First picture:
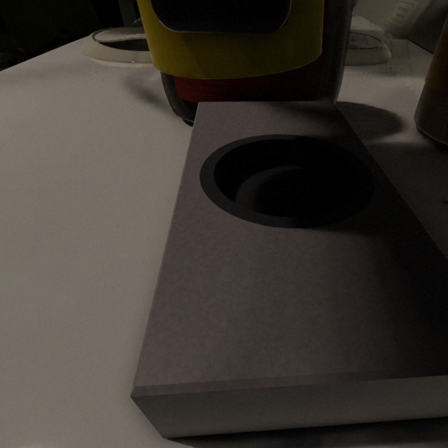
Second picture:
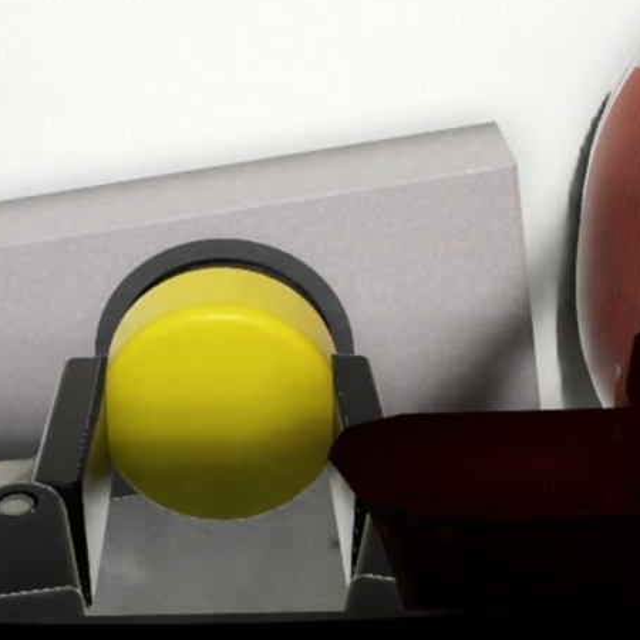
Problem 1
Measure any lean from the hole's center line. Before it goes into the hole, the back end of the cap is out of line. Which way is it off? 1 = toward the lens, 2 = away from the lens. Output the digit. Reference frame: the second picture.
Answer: 1
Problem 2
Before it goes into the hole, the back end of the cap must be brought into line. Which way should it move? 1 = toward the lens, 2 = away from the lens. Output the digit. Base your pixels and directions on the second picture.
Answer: 2
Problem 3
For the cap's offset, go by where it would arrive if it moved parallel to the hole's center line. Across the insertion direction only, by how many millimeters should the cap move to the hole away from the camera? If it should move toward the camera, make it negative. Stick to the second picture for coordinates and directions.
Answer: +14.1 mm
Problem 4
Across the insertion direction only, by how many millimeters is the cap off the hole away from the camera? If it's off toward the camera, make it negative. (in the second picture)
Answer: -14.1 mm
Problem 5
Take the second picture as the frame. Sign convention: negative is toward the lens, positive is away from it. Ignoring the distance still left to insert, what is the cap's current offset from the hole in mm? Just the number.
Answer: -14.1
